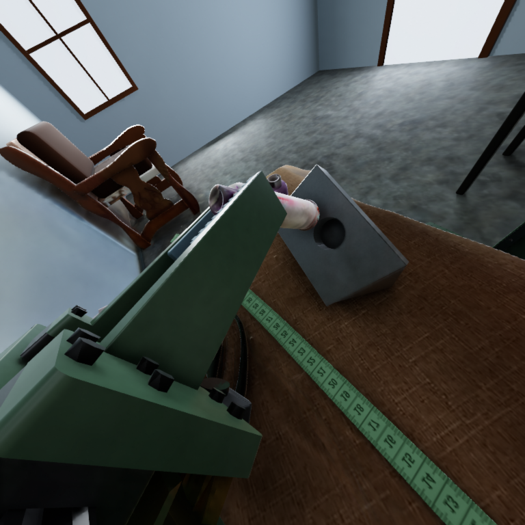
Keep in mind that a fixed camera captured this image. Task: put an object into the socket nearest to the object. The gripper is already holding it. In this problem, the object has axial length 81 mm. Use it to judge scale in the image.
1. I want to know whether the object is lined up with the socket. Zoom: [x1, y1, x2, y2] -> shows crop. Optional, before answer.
[260, 170, 370, 280]
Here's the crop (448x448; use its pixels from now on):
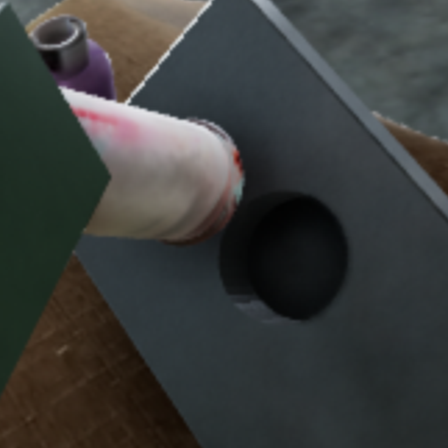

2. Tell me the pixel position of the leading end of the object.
[187, 184]

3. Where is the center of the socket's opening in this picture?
[279, 258]

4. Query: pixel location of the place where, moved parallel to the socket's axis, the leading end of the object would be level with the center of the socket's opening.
[214, 188]

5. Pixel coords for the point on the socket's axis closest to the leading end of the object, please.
[254, 258]

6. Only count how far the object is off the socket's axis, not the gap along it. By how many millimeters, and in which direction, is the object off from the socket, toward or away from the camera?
16 mm away from the camera

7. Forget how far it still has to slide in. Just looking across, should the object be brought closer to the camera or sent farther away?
closer

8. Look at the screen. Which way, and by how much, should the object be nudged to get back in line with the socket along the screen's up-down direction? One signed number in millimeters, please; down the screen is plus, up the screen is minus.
+12 mm

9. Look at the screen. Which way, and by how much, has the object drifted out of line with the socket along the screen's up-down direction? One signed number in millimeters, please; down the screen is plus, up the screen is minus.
-12 mm
